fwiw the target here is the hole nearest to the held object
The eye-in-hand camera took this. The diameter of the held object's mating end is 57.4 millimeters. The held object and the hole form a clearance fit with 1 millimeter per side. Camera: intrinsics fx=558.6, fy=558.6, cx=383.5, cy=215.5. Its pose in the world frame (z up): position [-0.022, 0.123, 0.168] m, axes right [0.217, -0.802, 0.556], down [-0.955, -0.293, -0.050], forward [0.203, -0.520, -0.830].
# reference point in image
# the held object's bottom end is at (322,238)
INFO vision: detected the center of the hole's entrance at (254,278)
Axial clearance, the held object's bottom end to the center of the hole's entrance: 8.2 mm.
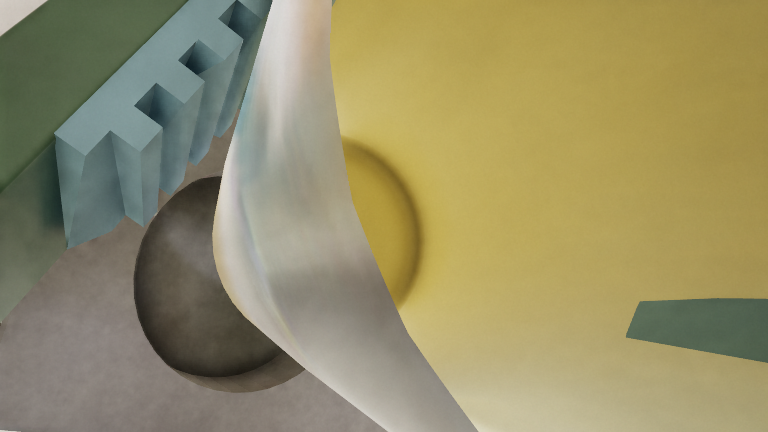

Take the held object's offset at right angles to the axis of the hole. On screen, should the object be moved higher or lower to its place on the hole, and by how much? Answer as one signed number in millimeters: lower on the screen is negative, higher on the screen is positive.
-11.3 mm
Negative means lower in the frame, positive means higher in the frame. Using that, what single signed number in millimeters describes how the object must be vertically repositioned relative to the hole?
-11.3 mm
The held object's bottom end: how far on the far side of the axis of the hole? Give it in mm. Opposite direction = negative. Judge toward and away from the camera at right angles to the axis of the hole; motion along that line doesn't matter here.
15.4
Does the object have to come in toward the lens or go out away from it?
in
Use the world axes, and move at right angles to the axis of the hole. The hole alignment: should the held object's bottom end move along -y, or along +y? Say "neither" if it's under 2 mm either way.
+y
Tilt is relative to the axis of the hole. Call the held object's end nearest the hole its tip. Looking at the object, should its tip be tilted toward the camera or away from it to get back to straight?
toward
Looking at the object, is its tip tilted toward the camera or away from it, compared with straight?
away
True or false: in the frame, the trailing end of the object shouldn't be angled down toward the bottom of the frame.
False
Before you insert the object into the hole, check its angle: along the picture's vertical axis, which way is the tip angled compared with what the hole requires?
Down
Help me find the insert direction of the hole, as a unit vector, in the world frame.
[0.00, 0.00, -1.00]
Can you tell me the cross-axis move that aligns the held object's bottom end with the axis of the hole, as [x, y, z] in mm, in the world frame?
[-14.4, 12.5, 0.0]
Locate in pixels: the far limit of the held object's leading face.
(417,242)
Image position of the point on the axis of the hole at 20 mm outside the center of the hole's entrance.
(285,282)
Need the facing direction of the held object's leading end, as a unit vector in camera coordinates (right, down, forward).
[-0.33, 0.10, 0.94]
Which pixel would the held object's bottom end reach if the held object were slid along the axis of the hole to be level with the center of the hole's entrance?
(308,239)
